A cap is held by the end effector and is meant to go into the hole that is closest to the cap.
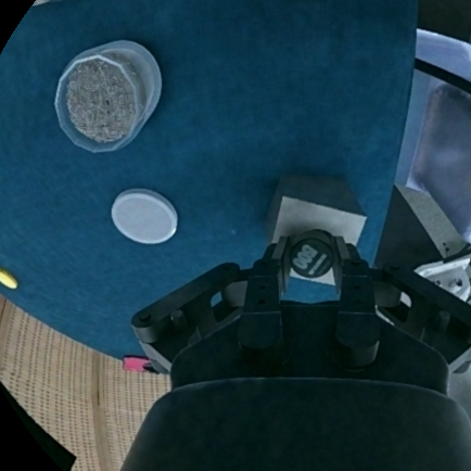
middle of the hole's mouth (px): (316, 248)
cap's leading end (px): (311, 249)
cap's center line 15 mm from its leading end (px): (311, 259)
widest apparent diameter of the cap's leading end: 41 px
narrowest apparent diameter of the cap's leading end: 38 px
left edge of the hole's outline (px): (295, 249)
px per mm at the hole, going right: 1.5
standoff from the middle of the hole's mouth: 2.7 mm
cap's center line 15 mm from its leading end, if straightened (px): (312, 261)
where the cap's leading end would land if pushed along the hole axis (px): (311, 248)
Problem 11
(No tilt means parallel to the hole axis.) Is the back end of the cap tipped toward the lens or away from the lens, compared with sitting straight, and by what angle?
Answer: Toward the lens, 6°
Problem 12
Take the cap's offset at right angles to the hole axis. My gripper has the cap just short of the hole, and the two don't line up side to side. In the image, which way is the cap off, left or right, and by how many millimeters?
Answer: Left, 3.4 mm
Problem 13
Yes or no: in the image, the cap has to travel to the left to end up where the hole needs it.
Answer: No
